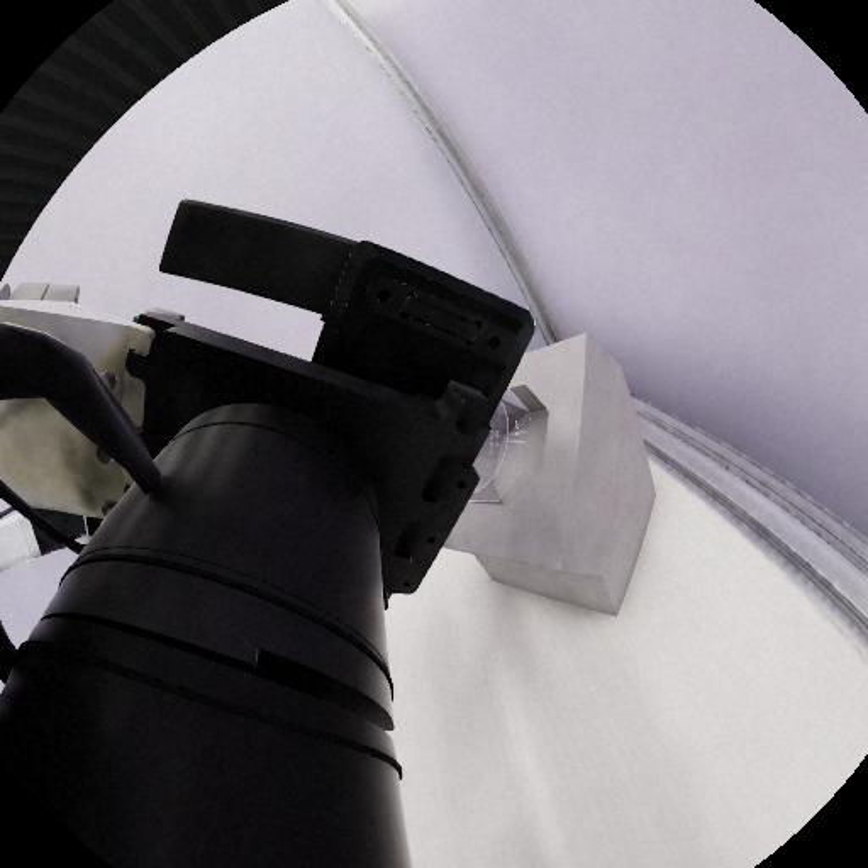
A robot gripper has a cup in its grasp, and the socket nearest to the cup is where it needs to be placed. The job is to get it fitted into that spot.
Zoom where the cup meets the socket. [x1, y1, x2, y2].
[380, 320, 620, 560]
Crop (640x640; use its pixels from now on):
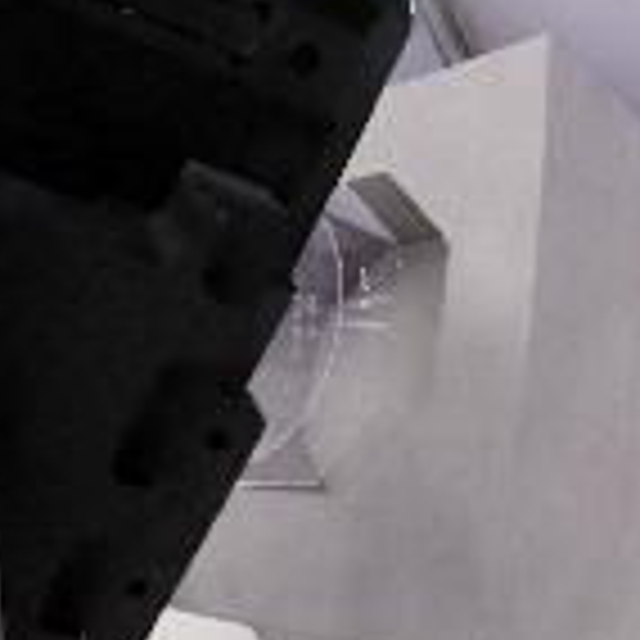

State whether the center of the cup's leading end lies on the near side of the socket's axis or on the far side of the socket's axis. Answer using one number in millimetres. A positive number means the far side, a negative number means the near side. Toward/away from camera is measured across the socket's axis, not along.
-9

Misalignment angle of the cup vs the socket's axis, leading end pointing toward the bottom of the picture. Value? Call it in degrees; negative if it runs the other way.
-9

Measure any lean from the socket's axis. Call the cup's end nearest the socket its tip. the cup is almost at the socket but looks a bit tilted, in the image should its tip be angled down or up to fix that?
its tip should be angled down.

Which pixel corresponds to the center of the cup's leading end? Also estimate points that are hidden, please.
(286, 330)

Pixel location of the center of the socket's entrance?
(314, 330)

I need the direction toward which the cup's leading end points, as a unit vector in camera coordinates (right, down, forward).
[0.84, 0.19, 0.50]

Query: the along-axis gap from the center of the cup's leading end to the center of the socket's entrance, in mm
14

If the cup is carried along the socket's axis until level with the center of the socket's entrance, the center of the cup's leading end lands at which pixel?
(335, 352)

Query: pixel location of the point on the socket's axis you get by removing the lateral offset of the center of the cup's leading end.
(266, 308)
